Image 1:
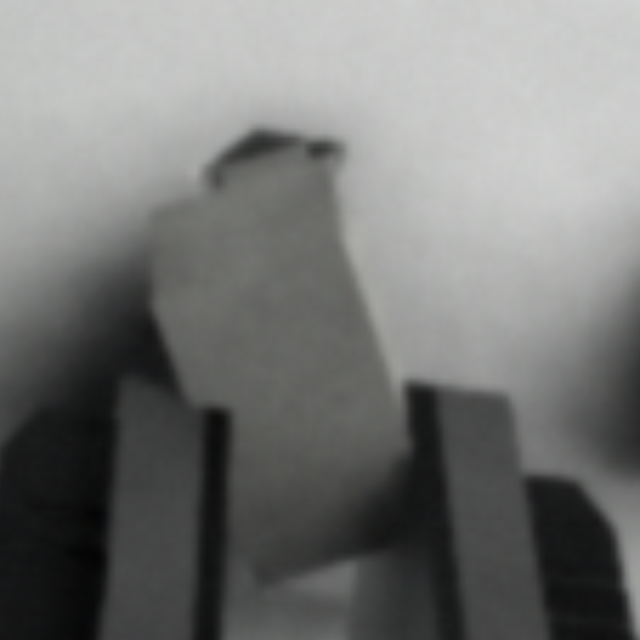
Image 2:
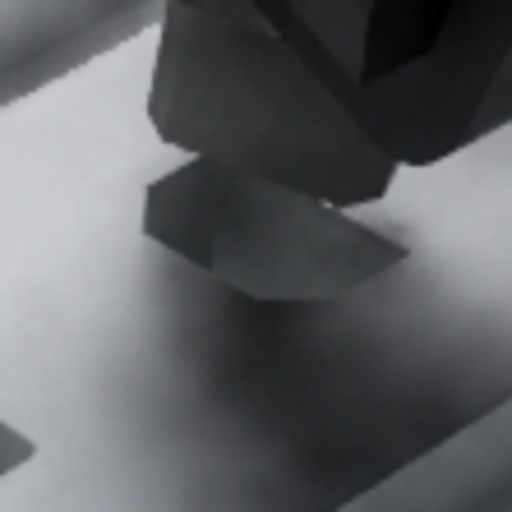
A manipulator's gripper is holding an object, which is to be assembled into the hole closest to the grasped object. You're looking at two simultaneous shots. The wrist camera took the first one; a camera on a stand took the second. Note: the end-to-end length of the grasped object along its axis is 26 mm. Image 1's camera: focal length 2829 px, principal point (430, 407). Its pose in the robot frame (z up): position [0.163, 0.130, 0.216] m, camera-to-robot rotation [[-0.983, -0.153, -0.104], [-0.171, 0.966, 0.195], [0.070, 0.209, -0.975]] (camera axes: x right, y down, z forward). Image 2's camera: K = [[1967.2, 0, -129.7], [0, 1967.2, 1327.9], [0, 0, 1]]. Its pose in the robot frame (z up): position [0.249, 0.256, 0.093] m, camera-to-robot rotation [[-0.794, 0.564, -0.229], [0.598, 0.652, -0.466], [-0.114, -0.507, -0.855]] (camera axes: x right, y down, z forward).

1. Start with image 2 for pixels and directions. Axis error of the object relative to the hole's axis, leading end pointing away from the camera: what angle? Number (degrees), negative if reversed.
7
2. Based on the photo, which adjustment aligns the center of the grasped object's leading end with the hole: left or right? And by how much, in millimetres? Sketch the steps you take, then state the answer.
Leading end at (273, 136), hole at (255, 229)
Gap along the axis ≈ 4.9 mm
Pushed straight in, it lands at (269, 211)
Its miss has a component of 13.1 px right
Scale that way ≈ 15.14 px/mm
Offset = 13.1 / 15.14 = 0.9 mm
Answer: Left, 0.9 mm
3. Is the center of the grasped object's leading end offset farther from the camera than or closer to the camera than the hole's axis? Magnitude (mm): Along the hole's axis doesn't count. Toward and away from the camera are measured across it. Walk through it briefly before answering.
Leading end at (273, 136), hole at (255, 229)
Gap along the axis ≈ 4.9 mm
Pushed straight in, it lands at (269, 211)
Its miss has a component of 17.6 px farther from the camera
Scale that way ≈ 8.68 px/mm
Offset = 17.6 / 8.68 = 2.0 mm
Answer: Farther, 2.0 mm
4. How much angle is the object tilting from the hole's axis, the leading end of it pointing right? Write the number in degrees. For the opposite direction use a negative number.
-11
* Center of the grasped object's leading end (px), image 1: (284, 264)
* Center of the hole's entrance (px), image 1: (253, 260)
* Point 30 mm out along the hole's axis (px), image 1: (257, 337)
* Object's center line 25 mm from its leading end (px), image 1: (299, 414)
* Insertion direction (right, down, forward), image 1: [-0.07, -0.21, 0.98]
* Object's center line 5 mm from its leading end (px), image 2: (293, 61)
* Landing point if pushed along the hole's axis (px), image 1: (283, 253)
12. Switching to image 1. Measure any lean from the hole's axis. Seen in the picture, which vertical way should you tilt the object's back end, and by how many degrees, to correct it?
Up, 13°
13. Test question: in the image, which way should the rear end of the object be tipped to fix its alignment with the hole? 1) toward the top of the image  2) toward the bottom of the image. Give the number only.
1
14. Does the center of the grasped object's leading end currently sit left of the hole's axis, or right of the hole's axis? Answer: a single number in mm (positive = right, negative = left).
2.2
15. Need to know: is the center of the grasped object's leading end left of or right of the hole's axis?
Right
